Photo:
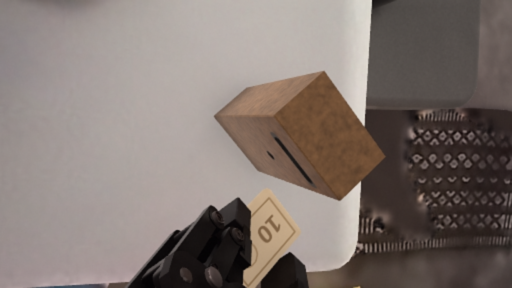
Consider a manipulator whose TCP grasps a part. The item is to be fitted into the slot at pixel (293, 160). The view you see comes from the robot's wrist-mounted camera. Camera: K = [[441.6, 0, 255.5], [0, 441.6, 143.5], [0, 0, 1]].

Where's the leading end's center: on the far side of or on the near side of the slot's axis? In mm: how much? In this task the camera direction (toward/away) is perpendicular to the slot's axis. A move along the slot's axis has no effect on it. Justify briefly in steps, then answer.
Leading end at [284, 209], slot at [293, 160]
Gap along the axis ≈ 16.2 mm
Pushed straight in, it lands at [310, 184]
Its miss has a component of 3.9 px to the far side
Scale that way ≈ 0.54 px/mm
Offset = 3.9 / 0.54 = 7.2 mm
Answer: Far side, 7.2 mm
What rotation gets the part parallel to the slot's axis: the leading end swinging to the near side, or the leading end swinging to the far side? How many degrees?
Near side, 16°
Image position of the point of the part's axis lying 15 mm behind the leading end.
[262, 233]
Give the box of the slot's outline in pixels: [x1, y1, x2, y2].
[274, 137, 312, 183]
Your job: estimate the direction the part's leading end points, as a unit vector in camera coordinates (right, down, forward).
[0.64, -0.60, 0.47]
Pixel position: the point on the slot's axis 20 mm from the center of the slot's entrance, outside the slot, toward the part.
[259, 192]
